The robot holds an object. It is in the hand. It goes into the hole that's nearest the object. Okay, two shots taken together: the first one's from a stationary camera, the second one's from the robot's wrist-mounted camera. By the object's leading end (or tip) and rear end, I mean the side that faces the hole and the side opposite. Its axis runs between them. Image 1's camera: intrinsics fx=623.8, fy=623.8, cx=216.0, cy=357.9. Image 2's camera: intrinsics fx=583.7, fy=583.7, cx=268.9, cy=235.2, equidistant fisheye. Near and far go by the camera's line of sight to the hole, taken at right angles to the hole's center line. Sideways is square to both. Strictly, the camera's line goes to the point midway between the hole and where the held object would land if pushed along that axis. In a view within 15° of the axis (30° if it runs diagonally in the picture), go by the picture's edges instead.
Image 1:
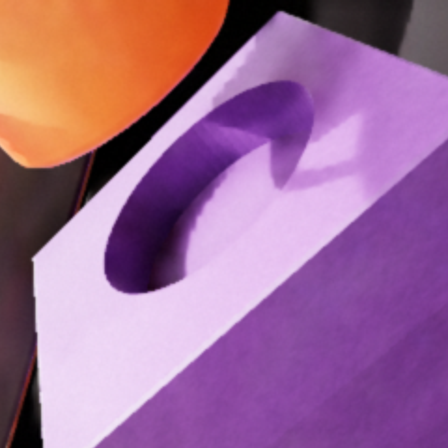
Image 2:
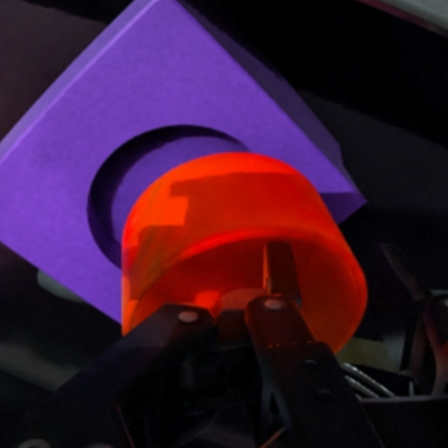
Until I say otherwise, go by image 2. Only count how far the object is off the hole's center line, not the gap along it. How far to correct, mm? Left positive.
11.4 mm

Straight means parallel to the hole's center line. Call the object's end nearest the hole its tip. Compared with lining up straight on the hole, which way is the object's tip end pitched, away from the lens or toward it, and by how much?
Toward the lens, 7°

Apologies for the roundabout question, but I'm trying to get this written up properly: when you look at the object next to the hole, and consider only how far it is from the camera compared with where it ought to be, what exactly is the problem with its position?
It's too close to the camera

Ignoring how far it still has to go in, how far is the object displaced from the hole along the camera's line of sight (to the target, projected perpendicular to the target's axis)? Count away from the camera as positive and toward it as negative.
-5.1 mm

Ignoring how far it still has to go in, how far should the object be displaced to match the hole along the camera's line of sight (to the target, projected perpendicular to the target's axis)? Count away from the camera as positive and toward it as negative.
+5.1 mm
